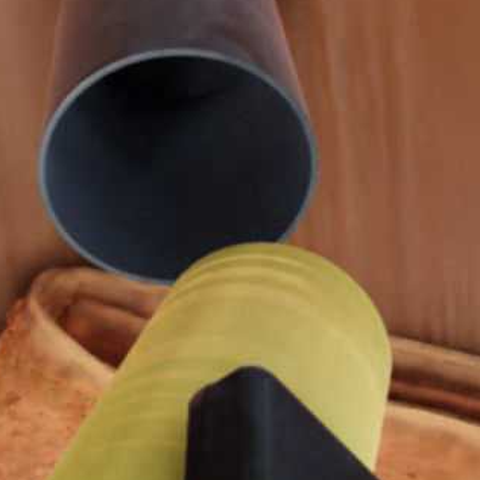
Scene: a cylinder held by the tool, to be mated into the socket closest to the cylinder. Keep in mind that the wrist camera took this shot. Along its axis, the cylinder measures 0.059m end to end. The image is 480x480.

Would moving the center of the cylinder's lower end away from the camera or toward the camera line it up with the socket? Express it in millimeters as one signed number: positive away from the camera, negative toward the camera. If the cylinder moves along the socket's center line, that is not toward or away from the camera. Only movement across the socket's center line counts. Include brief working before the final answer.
Leading end at (271, 352), socket at (178, 174)
Gap along the axis ≈ 41.0 mm
Pushed straight in, it lands at (242, 173)
Its miss has a component of 5.8 px away from the camera
Scale that way ≈ 5.38 px/mm
Offset = 5.8 / 5.38 = 1.1 mm
=> -1.1
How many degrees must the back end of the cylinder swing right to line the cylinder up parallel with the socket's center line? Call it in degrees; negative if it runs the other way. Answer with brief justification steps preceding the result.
Leading end at (271, 352)
10 mm back along its center line: (255, 392)
If it were straight, that would be at (280, 411)
The difference has a component of 23.4 px left
At about 8.61 px/mm, that's 23.4 / 8.61 = 2.7 mm
Its back end leans asin(2.7 / 10) = 16° that way, so its leading end points right
=> +16
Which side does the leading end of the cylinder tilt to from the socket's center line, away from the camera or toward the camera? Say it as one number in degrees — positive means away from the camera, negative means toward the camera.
+16
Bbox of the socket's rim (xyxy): [46, 56, 311, 279]
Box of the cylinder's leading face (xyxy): [157, 242, 391, 458]
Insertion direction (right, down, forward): [-0.06, -0.49, 0.87]
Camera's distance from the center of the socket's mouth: 17.4 cm
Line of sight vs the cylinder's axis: 30 deg
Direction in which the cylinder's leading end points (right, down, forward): [0.24, -0.26, 0.93]
